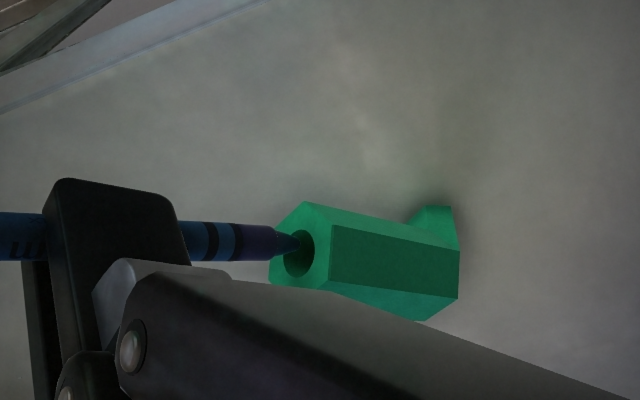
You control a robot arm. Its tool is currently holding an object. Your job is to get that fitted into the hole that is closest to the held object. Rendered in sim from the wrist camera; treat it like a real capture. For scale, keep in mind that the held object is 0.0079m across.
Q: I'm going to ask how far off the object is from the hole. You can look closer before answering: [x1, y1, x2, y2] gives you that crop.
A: [200, 170, 380, 350]
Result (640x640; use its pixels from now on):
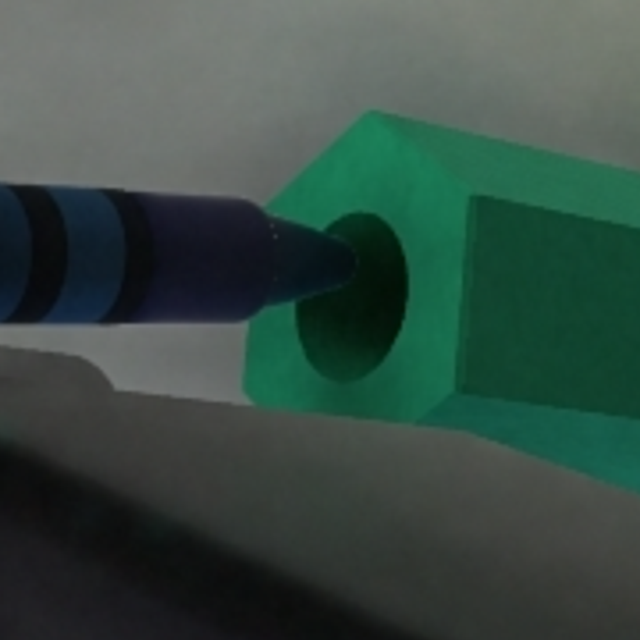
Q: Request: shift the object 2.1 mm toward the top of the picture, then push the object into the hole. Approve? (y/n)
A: No. That move goes the wrong way. Tilt the object's tail end 7 deg toward the top of the picture and 3 deg to the far side, pivoting on its leading end. Move the object 2.1 mm toward the bottom of the picture. Then push it straight in.
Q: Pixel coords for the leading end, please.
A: (349, 262)
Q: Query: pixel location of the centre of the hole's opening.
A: (350, 296)
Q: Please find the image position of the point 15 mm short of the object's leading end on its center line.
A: (159, 258)
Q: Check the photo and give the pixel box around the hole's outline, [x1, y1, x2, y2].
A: [295, 211, 408, 383]
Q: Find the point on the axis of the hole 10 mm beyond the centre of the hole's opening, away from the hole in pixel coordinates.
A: (225, 275)
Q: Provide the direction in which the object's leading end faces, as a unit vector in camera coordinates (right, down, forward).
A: [0.73, 0.06, 0.69]
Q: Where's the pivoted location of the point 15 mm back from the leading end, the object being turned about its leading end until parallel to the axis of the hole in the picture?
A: (156, 228)
